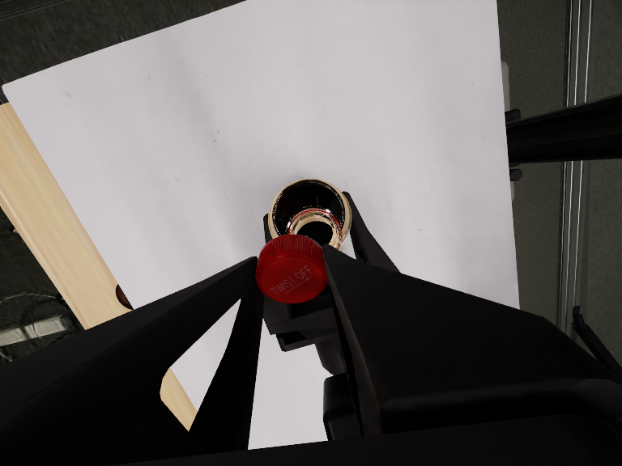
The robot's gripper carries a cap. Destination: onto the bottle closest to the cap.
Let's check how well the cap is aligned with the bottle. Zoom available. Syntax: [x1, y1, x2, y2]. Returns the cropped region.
[210, 170, 380, 340]
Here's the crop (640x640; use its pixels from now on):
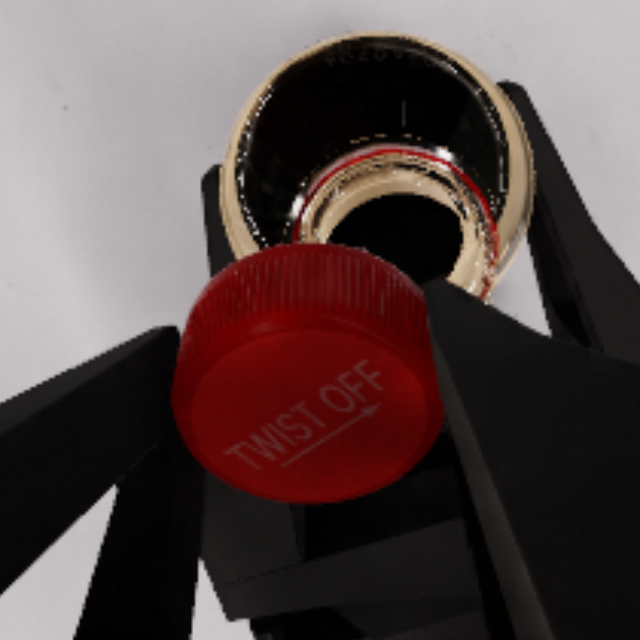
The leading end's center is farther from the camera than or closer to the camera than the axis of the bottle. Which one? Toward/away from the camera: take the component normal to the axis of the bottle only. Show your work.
Leading end at (312, 344), bottle at (401, 274)
Gap along the axis ≈ 11.8 mm
Pushed straight on, it lands at (314, 310)
Its miss has a component of 26.9 px farther from the camera
Scale that way ≈ 7.21 px/mm
Offset = 26.9 / 7.21 = 3.7 mm
Answer: farther
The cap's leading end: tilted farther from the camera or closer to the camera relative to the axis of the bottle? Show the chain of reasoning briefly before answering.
If it were straight, the cap would be seen about 22° from end-on
It's seen about 41° from end-on
Its tail end leans 41 - 22 = 19° farther from the camera, so its leading end points closer to the camera
Answer: closer
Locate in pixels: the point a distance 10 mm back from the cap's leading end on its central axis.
(310, 404)
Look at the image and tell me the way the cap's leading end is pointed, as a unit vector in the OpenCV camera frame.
[-0.05, -0.55, 0.83]
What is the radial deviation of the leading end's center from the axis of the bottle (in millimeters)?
12.5 mm
